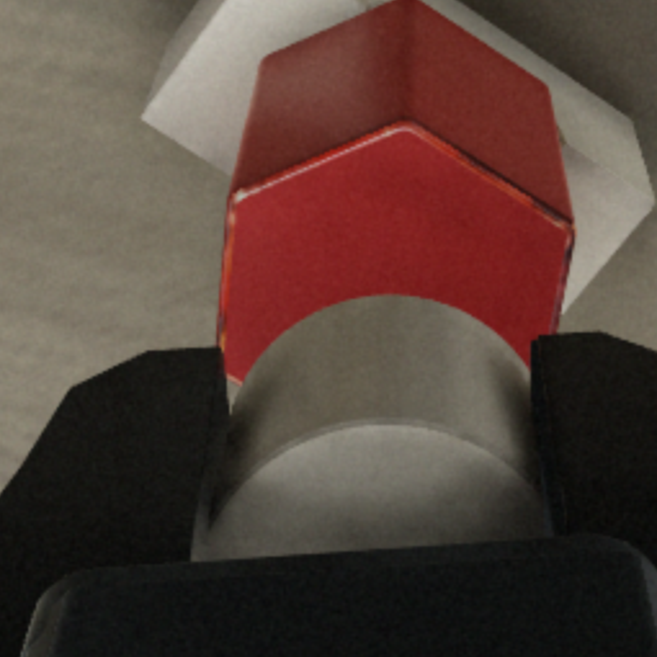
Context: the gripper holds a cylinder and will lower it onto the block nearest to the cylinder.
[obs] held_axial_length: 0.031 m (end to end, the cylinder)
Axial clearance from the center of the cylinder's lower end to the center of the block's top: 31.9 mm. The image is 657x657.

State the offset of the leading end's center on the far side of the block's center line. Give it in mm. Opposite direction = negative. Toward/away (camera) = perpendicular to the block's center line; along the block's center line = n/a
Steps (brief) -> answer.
Leading end at (389, 448), block at (393, 301)
Gap along the axis ≈ 31.9 mm
Pushed straight on, it lands at (393, 278)
Its miss has a component of 23.7 px nearer to the camera
Scale that way ≈ 8.29 px/mm
Offset = 23.7 / 8.29 = 2.9 mm
=> -2.9
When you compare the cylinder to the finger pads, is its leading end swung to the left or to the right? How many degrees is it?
0°
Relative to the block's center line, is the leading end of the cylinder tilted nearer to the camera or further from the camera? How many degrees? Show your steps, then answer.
Leading end at (389, 448)
10 mm back along its center line: (388, 494)
If it were straight, that would be at (387, 516)
The difference has a component of 20.8 px nearer to the camera
At about 10.08 px/mm, that's 20.8 / 10.08 = 2.1 mm
Its tail end leans asin(2.1 / 10) = 12° that way, so its leading end points further from the camera
=> Further, 12°
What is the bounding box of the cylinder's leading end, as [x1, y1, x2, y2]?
[227, 292, 549, 601]
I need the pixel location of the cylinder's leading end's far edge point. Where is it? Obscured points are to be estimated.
(385, 602)
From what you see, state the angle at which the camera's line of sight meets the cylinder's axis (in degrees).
22°
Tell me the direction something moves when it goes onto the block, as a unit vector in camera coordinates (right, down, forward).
[-0.02, -0.33, 0.94]
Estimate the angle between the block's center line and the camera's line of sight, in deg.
29°
